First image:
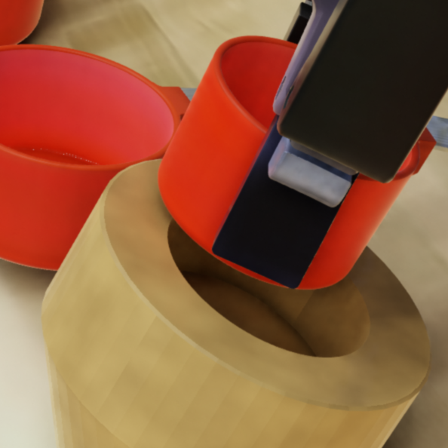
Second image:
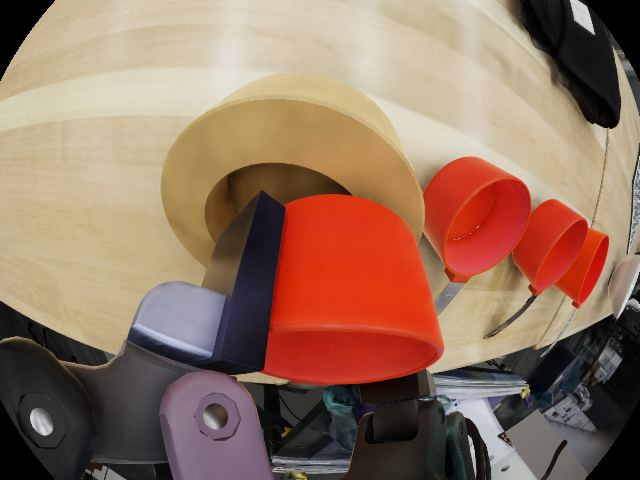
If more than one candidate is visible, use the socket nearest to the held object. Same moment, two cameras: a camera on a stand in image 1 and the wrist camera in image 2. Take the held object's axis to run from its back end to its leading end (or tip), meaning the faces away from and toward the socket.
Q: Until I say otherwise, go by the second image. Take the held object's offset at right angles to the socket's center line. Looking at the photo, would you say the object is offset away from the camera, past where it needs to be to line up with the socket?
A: Yes

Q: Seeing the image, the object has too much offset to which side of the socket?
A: The right

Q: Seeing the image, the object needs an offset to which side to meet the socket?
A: The left
